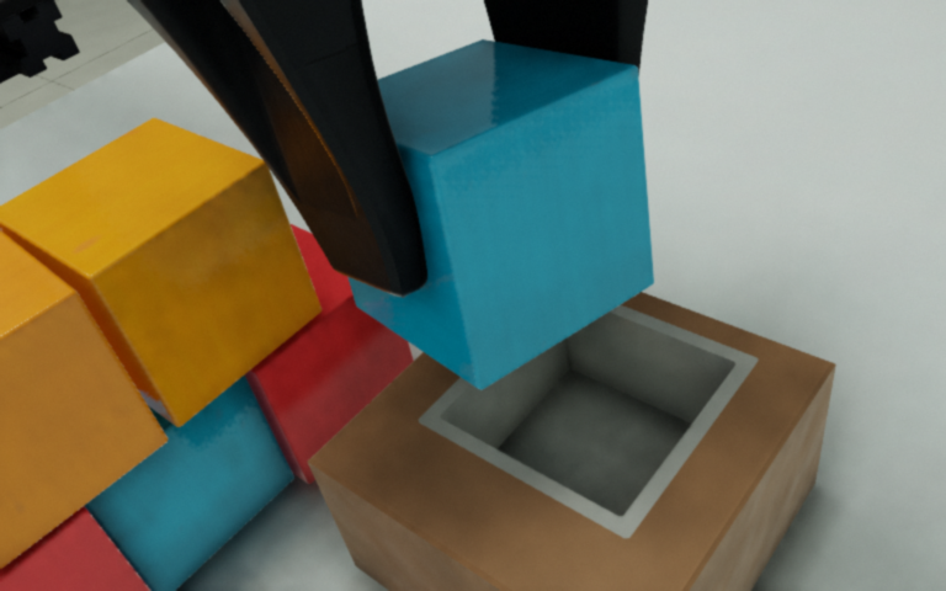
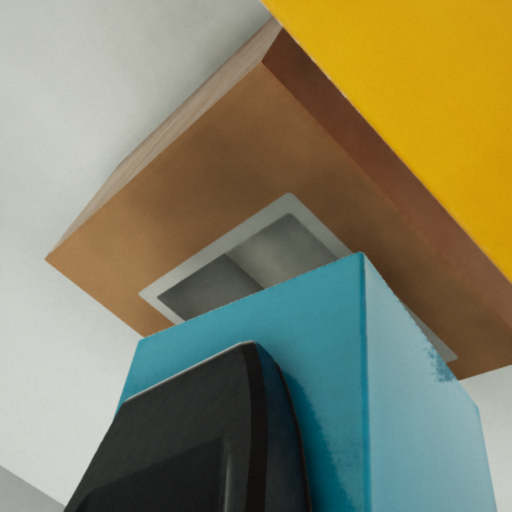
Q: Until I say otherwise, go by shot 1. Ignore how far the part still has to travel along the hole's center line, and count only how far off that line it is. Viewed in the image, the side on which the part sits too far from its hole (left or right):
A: Left

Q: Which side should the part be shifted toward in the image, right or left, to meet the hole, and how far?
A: Right, 13.3 mm

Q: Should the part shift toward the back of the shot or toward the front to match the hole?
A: Toward the front

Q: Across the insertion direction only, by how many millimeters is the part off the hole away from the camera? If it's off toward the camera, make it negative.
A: +7.6 mm

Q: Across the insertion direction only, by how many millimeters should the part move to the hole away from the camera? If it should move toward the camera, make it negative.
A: -7.6 mm

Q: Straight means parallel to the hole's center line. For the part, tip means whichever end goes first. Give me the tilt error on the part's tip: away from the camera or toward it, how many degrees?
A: Toward the camera, 10°

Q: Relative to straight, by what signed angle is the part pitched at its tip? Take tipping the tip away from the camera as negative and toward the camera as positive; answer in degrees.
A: +10°

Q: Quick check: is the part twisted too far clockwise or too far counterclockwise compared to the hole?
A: clockwise

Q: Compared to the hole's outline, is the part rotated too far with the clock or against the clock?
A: with

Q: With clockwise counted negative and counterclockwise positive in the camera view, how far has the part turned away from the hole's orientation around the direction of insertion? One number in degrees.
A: -12°

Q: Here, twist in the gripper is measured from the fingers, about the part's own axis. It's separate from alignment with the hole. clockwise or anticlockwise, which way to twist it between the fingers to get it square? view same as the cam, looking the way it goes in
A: anticlockwise
